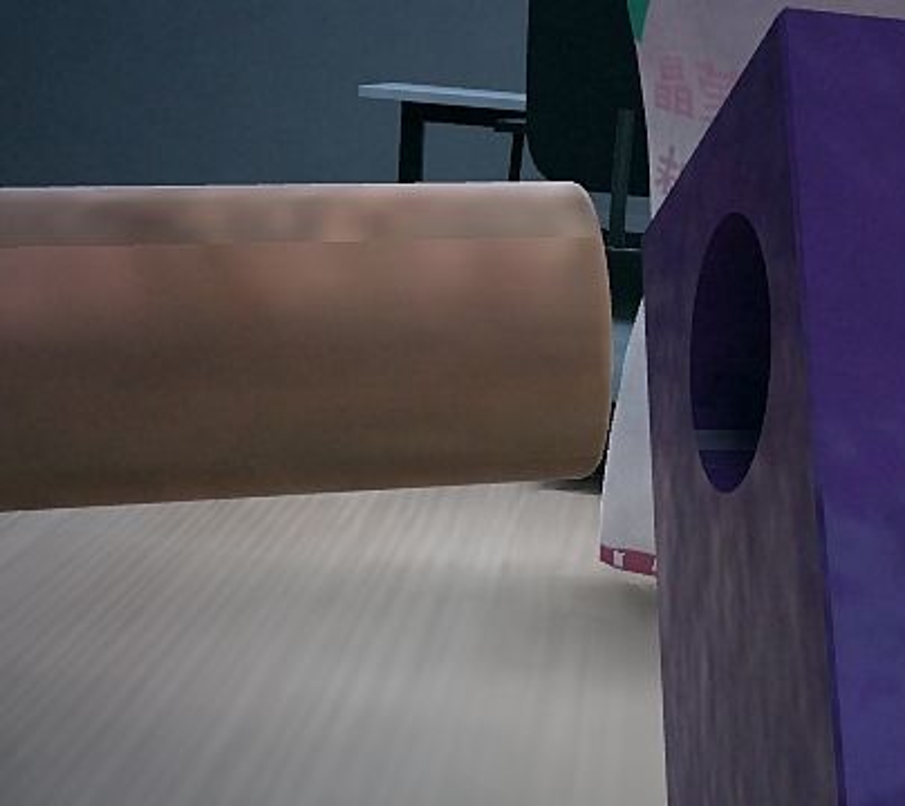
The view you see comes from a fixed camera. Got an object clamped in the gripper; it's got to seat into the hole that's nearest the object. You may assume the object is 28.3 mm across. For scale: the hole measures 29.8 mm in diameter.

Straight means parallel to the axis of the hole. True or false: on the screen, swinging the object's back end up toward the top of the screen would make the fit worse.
False
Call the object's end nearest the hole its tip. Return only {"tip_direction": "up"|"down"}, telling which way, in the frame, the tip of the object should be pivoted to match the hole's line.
{"tip_direction": "down"}
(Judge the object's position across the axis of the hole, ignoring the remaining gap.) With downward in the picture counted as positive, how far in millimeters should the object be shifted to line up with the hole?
+1.7 mm
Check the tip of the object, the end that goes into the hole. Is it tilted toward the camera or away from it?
Toward the camera
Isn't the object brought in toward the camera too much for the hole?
Yes
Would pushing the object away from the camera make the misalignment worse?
No
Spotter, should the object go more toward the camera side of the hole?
No
